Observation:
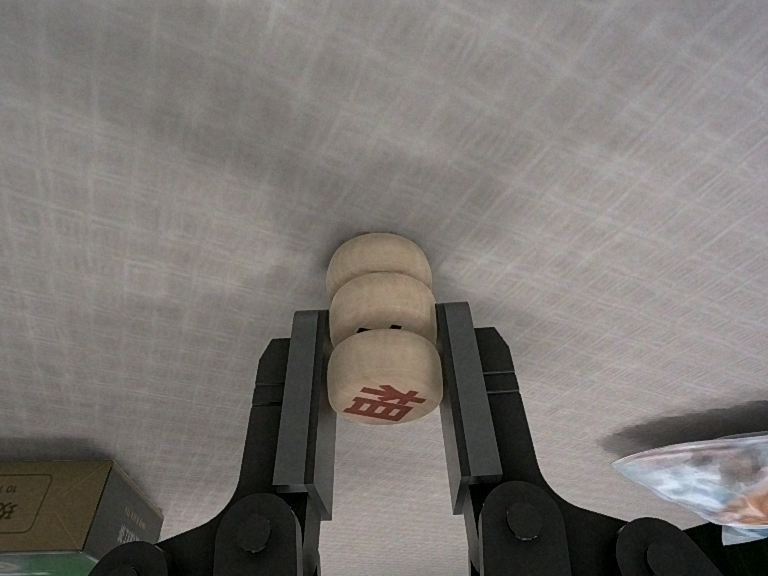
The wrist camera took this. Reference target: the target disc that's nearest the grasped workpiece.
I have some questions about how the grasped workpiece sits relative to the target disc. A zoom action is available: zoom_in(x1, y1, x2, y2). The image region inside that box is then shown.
zoom_in(270, 240, 490, 460)
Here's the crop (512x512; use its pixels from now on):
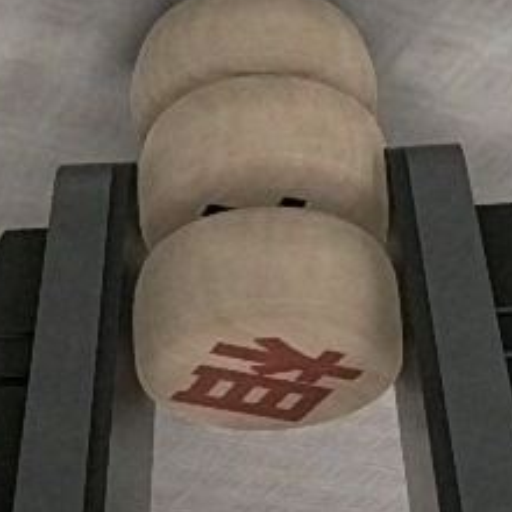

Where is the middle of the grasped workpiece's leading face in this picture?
(265, 272)

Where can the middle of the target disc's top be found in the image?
(267, 239)

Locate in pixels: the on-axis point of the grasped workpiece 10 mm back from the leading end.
(269, 371)

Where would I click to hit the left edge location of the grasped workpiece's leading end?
(139, 278)

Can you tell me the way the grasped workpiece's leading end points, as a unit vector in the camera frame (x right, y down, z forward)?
[-0.04, -0.76, 0.64]

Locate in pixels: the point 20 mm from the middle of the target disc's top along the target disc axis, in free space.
(277, 447)

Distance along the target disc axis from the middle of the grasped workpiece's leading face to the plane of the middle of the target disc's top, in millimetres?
2 mm

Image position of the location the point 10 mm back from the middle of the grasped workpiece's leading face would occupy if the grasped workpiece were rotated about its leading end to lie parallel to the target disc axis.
(269, 371)

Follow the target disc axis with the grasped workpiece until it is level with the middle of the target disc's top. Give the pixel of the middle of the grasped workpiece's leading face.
(264, 253)

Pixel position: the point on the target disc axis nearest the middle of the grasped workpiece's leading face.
(268, 258)

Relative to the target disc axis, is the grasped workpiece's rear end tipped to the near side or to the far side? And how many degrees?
1.0° to the near side

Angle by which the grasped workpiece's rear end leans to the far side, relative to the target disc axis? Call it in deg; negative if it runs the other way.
-1.0

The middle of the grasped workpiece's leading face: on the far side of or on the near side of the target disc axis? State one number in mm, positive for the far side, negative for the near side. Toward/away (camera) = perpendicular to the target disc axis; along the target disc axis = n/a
+2

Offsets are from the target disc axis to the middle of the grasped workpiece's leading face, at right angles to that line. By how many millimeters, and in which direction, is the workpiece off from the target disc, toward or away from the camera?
2 mm away from the camera

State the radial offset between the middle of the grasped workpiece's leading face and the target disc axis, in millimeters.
2
